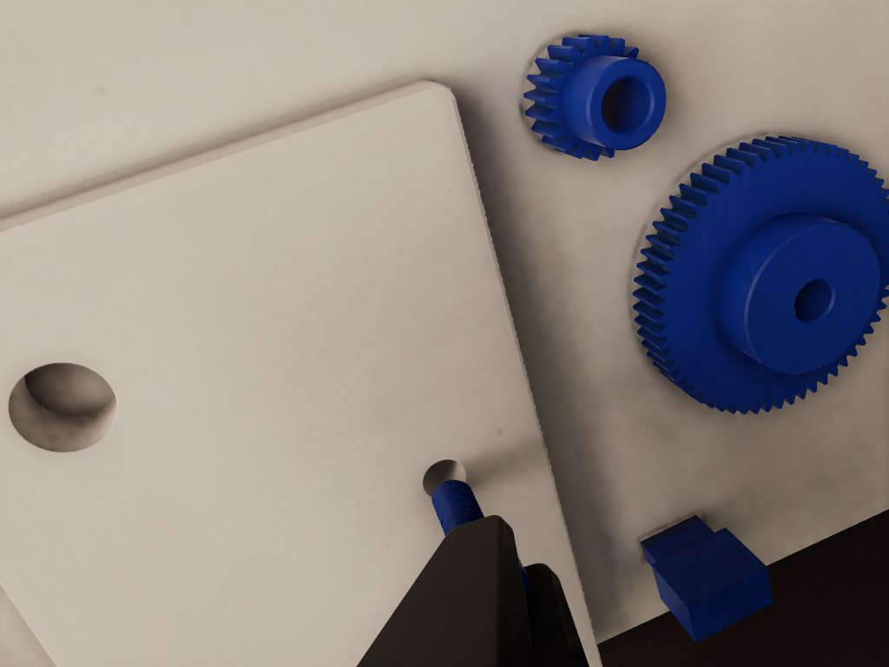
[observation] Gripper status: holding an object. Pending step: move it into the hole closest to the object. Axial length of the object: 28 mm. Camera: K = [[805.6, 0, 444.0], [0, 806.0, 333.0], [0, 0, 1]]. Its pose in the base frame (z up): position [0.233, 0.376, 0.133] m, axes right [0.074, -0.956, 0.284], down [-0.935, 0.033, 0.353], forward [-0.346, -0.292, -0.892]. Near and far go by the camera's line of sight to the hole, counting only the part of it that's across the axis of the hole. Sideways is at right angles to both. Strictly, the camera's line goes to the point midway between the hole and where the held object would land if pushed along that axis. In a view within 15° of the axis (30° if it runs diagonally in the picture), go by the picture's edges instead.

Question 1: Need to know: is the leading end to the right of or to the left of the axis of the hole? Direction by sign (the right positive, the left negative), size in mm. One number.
-0.3
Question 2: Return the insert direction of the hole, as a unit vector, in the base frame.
[0.00, 0.00, -1.00]
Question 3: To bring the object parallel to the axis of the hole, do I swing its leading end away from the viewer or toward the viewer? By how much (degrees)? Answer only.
2.1° away
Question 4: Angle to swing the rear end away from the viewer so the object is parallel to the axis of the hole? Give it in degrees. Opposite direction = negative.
-2.1
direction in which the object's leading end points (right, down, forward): [-0.25, -0.41, 0.88]
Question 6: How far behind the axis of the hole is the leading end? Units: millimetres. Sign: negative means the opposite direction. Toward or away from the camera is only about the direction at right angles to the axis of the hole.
+0.5
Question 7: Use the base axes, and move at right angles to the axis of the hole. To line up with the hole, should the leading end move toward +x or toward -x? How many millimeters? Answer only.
0.6 mm +x
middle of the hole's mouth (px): (444, 479)
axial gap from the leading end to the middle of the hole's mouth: 5.1 mm
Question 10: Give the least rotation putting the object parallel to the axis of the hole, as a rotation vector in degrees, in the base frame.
[2, 3, 0]
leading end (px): (451, 495)
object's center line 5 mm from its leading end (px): (458, 510)
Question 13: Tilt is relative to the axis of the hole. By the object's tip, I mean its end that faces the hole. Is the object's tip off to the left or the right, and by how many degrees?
The right, 3.3°
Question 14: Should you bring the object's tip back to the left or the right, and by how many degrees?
The left, 3.3°
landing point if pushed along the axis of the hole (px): (444, 482)
